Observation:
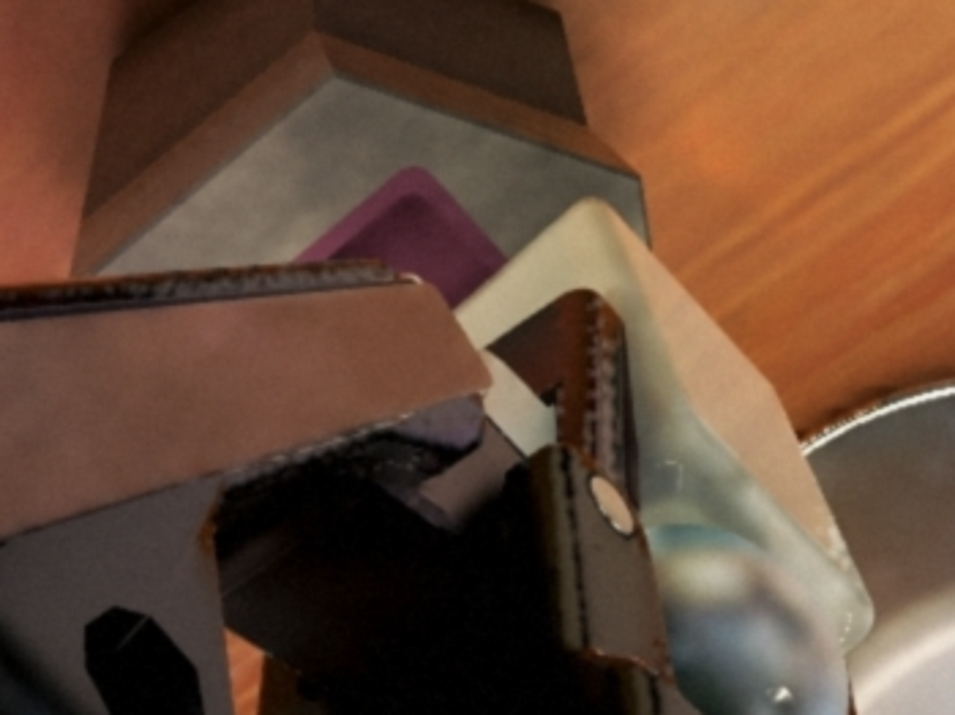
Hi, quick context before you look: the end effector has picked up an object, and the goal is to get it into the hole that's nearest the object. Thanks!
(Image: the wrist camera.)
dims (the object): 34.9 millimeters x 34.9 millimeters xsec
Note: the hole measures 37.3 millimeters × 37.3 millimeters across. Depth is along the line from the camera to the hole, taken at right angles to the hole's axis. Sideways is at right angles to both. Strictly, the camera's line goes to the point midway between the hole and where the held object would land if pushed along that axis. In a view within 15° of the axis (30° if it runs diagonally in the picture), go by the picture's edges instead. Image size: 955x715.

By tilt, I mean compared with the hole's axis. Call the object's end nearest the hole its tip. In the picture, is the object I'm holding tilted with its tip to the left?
No
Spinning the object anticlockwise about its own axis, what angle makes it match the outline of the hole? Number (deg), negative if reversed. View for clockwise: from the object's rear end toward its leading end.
-2
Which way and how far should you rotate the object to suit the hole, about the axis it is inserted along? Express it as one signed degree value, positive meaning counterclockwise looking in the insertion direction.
-2°
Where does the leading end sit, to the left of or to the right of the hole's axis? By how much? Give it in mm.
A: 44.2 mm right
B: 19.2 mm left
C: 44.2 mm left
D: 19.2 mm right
D
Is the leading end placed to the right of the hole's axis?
yes
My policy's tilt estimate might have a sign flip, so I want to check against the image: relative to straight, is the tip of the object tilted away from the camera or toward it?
The tip is tilted away from the camera.
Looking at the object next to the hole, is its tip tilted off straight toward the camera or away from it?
Its tip is tilted off away from the camera.
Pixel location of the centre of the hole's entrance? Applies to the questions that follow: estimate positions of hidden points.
(397, 384)
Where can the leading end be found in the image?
(577, 390)
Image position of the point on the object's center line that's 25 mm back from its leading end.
(607, 476)
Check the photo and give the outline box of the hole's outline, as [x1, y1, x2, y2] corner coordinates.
[182, 185, 596, 569]
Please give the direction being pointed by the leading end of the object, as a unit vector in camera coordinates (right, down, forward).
[-0.23, -0.30, 0.93]
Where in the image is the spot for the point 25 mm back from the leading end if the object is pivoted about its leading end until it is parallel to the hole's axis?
(629, 475)
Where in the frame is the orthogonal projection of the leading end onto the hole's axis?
(424, 462)
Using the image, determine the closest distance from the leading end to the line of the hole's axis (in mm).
19.2
